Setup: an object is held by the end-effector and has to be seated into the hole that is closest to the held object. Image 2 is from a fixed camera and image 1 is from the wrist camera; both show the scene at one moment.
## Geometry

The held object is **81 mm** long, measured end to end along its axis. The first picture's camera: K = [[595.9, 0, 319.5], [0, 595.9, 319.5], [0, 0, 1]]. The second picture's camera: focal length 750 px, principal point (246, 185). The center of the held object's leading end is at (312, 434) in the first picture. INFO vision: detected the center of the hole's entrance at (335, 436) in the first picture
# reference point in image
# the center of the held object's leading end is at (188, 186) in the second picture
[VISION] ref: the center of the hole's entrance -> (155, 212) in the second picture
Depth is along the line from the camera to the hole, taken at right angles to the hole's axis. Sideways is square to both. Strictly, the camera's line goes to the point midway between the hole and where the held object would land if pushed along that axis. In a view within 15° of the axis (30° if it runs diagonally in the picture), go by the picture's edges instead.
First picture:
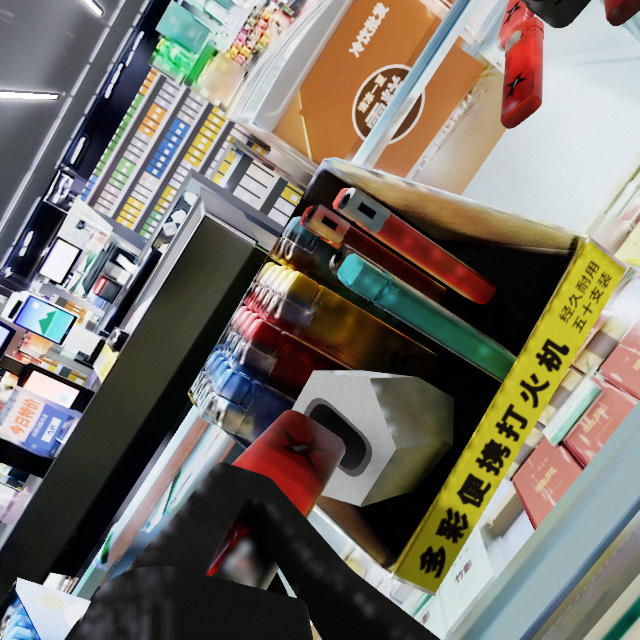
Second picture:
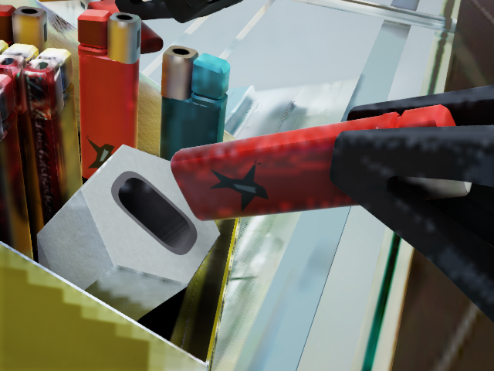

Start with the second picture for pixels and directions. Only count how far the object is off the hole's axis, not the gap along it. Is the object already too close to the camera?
No

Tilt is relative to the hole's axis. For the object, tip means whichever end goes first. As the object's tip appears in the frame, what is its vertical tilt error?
Tip tilted up

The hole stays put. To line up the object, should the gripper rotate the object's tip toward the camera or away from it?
Rotate the tip 6° away from the camera.

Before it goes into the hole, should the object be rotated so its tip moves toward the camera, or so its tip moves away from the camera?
It should be rotated so its tip moves away from the camera.
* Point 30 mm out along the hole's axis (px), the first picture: (276, 444)
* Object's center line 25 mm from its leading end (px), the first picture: (288, 465)
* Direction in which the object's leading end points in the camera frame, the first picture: [0.25, -0.16, 0.95]
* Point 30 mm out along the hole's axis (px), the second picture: (209, 166)
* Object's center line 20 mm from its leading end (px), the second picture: (245, 178)
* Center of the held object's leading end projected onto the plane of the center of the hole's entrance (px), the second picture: (161, 208)
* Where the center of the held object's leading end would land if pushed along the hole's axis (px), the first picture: (340, 431)

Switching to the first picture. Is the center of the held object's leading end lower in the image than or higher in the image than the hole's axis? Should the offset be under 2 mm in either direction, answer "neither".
neither
